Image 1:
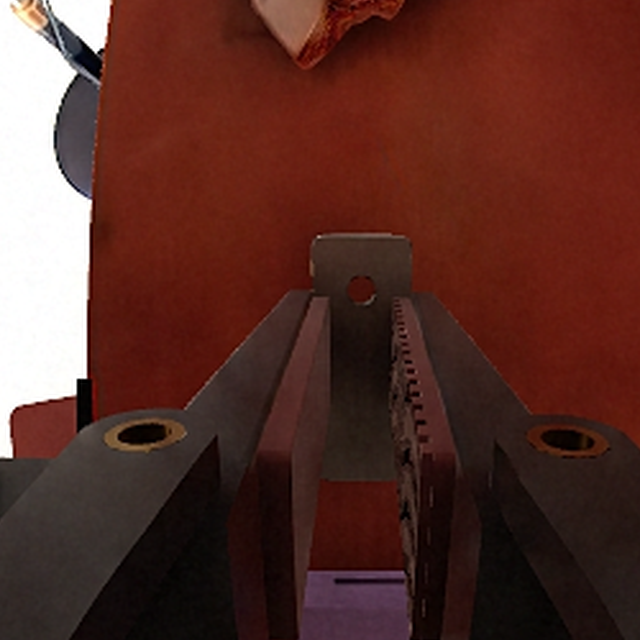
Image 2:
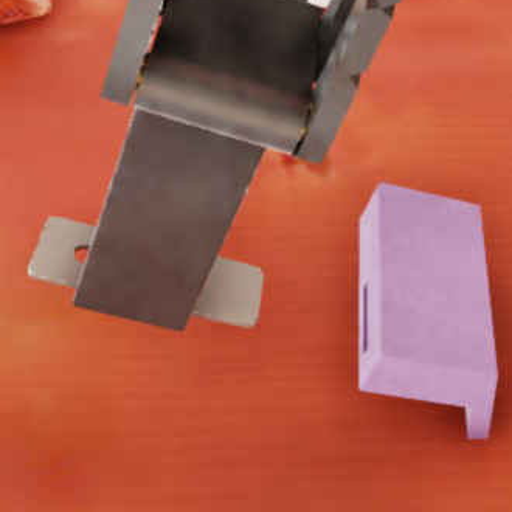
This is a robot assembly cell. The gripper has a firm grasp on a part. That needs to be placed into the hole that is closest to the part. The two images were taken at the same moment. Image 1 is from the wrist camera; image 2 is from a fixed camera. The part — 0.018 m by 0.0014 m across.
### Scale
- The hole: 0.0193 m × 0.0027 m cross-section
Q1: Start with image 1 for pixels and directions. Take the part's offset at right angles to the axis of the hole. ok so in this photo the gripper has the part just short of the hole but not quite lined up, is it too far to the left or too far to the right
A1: too far to the left
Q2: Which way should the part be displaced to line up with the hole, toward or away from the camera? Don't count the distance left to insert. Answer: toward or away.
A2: away
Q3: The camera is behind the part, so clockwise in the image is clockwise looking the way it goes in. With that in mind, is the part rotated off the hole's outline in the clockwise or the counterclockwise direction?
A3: It's rotated off in the counterclockwise direction.
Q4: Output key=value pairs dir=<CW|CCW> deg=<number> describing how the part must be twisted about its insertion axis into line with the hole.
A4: dir=CW deg=6
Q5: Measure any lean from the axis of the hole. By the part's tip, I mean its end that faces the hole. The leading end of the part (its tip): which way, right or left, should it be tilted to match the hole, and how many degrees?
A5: Right, 3°
